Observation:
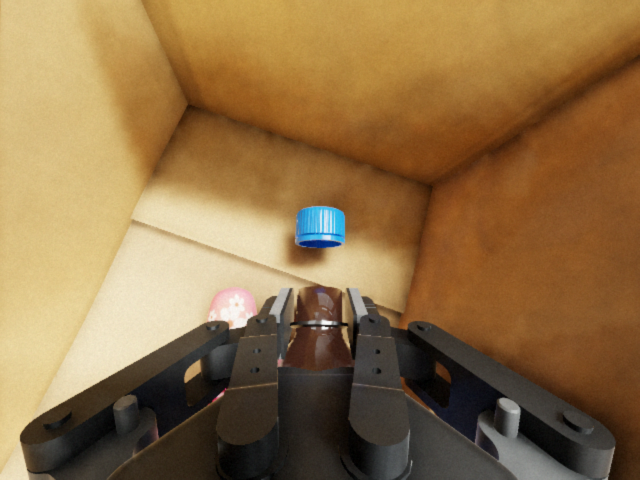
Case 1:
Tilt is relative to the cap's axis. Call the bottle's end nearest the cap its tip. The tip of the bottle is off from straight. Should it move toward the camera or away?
toward
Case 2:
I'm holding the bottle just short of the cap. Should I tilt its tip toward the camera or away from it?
Toward the camera.
